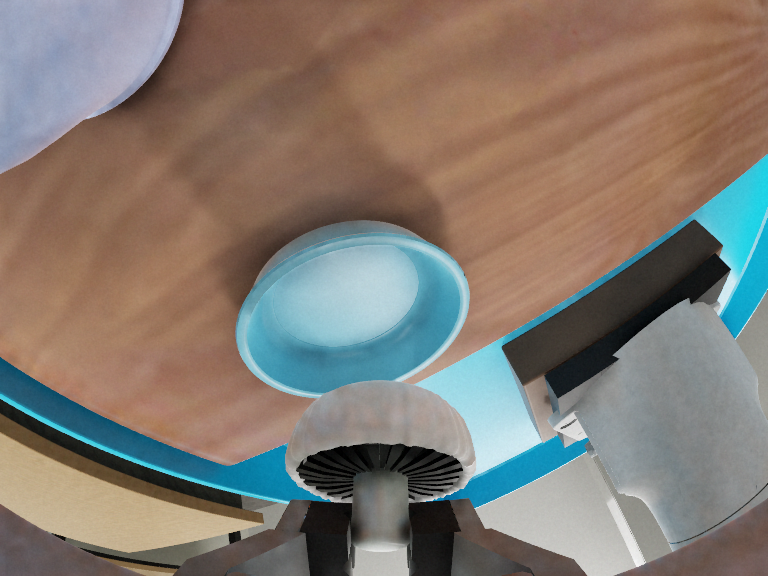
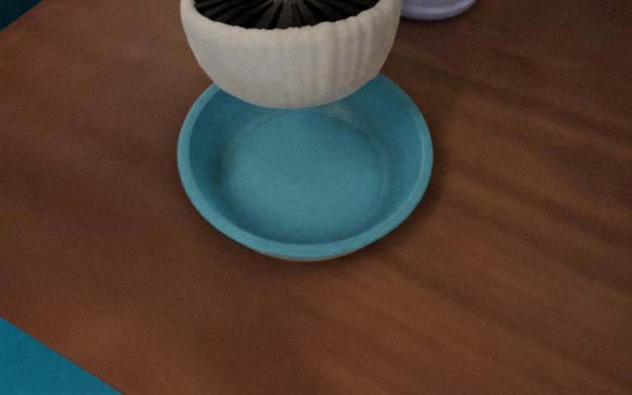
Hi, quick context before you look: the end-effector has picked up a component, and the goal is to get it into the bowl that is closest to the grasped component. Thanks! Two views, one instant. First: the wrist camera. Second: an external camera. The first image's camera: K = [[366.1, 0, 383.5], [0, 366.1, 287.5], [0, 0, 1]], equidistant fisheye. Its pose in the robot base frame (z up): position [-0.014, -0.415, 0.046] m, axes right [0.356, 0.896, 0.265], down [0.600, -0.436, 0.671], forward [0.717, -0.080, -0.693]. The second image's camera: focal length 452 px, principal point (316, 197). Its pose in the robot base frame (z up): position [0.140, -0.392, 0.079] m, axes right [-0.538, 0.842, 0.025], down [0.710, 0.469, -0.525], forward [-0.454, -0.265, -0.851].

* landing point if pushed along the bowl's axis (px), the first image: (358, 341)
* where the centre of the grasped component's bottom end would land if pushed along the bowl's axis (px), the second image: (298, 142)
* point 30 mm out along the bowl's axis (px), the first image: (385, 424)
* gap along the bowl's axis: 26 mm
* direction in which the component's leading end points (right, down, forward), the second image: [0.05, 0.74, 0.68]
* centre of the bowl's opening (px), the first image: (358, 336)

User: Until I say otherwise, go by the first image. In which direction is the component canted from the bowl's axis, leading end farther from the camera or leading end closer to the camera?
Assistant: farther

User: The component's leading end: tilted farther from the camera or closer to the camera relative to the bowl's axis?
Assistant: farther
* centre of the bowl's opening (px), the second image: (306, 138)

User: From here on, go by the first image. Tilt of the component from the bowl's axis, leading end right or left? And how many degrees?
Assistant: 15° right

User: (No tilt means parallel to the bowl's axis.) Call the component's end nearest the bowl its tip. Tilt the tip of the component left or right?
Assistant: Left
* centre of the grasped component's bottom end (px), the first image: (381, 416)
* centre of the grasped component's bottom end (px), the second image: (297, 72)

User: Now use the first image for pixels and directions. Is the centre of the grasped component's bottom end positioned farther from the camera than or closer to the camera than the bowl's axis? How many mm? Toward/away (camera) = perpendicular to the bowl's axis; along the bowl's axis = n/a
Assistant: 3 mm farther

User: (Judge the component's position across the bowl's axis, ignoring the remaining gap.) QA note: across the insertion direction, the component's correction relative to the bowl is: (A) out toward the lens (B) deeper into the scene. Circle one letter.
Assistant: A
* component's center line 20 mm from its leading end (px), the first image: (380, 485)
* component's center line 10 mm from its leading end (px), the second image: (293, 30)

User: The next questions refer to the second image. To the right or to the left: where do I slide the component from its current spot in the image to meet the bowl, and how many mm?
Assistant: To the right, 2 mm

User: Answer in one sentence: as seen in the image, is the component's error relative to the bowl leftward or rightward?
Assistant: Its error is leftward.
